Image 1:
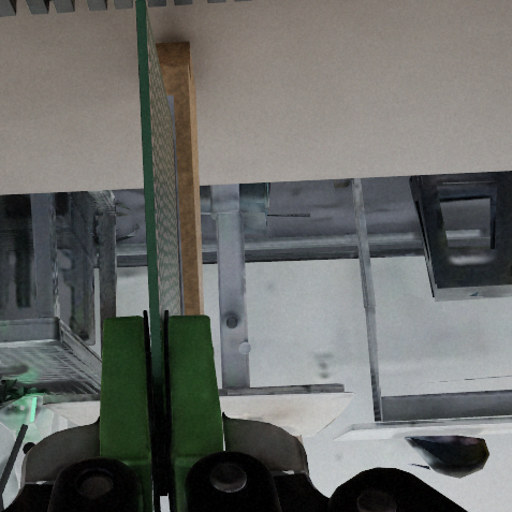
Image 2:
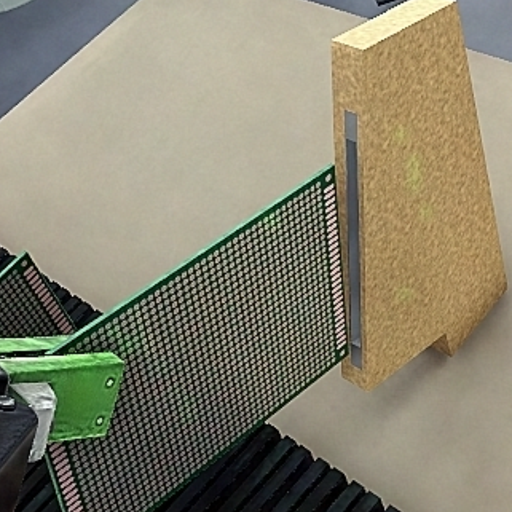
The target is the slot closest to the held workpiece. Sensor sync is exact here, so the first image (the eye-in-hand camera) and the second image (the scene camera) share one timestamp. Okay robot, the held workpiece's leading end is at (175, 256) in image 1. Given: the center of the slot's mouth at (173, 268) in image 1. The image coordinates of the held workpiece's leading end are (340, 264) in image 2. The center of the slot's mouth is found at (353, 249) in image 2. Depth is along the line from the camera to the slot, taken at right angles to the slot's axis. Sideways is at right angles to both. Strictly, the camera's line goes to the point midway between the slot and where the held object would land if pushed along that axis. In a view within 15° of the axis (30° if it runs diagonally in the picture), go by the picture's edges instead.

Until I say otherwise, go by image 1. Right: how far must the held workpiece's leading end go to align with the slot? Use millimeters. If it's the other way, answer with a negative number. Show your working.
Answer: Leading end at (175, 256), slot at (173, 268)
Gap along the axis ≈ 5.4 mm
Pushed straight in, it lands at (176, 255)
Its miss has a component of 2.5 px right
Scale that way ≈ 3.33 px/mm
Offset = 2.5 / 3.33 = 0.8 mm
Answer: -0.8

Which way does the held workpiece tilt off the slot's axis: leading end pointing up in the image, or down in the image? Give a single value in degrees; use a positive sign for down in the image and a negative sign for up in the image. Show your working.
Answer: Leading end at (175, 256)
50 mm back along its center line: (168, 254)
If it were straight, that would be at (167, 266)
The difference has a component of 12.2 px up in the image
At about 4.18 px/mm, that's 12.2 / 4.18 = 2.9 mm
Its back end leans asin(2.9 / 50) = 3° that way, so its leading end points down in the image
Answer: 3

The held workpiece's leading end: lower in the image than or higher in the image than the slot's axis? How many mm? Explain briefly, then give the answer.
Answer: Leading end at (175, 256), slot at (173, 268)
Gap along the axis ≈ 5.4 mm
Pushed straight in, it lands at (176, 255)
Its miss has a component of 12.7 px up in the image
Scale that way ≈ 3.32 px/mm
Offset = 12.7 / 3.32 = 3.8 mm
Answer: 3.8 mm higher
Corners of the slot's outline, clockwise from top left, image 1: (159, 130), (173, 129), (187, 403), (173, 404)
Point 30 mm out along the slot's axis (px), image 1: (169, 275)
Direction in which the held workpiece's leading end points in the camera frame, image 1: [0.07, -0.02, 1.00]
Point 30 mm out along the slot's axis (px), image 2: (291, 290)
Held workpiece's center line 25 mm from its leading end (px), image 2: (288, 302)
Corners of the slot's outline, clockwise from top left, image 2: (346, 138), (356, 142), (360, 347), (351, 342)
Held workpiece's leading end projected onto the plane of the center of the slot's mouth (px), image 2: (351, 257)
